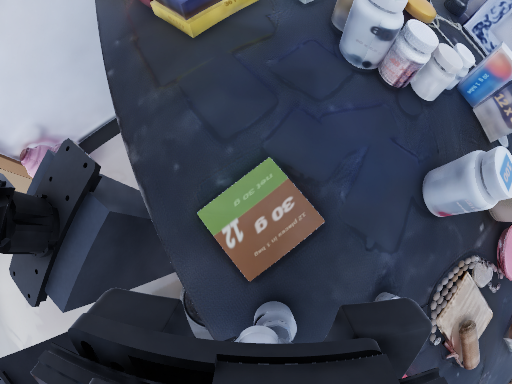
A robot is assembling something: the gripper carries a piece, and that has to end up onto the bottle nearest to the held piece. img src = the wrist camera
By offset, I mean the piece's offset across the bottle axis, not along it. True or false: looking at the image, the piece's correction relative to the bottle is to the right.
True

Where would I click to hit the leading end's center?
x=258, y=342

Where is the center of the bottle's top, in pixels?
x=276, y=337

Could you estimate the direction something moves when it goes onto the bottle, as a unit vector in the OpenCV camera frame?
[0.01, 0.18, 0.98]

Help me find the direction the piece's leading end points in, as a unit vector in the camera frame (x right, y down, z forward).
[0.03, 0.11, 0.99]

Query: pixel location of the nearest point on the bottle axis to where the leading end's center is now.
x=276, y=339

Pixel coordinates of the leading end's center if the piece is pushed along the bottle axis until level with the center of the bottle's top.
x=258, y=340
